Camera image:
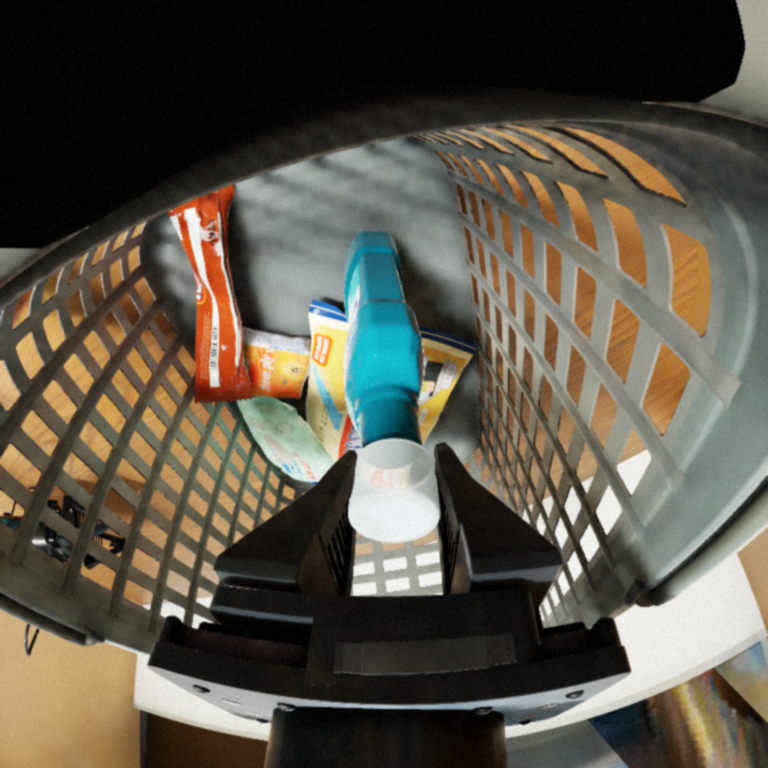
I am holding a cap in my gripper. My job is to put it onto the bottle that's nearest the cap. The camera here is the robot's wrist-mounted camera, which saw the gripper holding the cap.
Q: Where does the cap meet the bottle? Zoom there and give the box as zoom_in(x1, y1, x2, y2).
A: zoom_in(320, 400, 460, 540)
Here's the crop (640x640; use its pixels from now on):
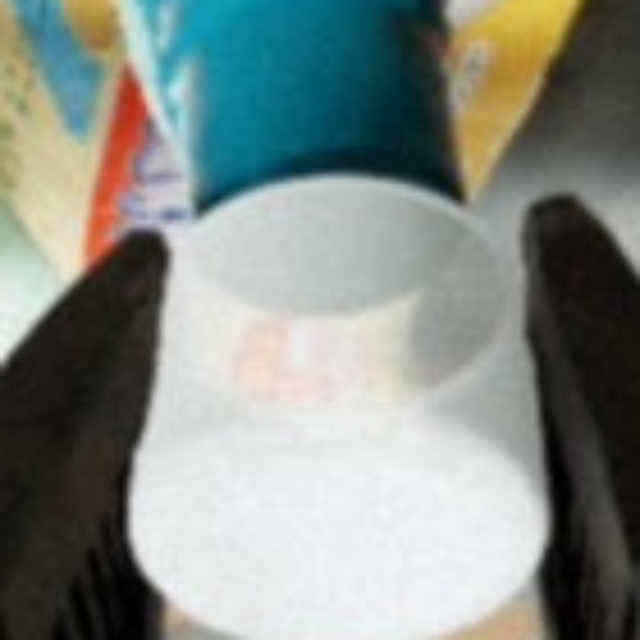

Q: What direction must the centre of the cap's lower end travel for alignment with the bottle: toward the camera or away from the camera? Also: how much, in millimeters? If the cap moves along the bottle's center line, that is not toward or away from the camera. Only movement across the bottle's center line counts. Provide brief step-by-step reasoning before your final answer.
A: Leading end at (339,303), bottle at (331,245)
Gap along the axis ≈ 6.6 mm
Pushed straight on, it lands at (332,245)
Its miss has a component of 0.1 px toward the camera
Scale that way ≈ 6.51 px/mm
Offset = 0.1 / 6.51 = 0.0 mm
Answer: 0.0 mm

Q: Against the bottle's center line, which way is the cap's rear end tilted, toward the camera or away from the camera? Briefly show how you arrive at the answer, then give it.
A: If it were straight, the cap would be seen about 55° from end-on
It's seen about 48° from end-on
Its rear end leans 55 - 48 = 7° toward the camera, so its leading end points away from the camera
Answer: Toward
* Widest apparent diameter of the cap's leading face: 371 px
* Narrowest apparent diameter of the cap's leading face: 246 px
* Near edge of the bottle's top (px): (320,156)
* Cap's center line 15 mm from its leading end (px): (339,436)
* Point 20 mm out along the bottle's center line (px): (353,432)
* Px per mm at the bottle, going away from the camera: 6.5
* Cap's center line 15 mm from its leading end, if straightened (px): (356,448)
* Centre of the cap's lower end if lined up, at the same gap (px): (338,304)
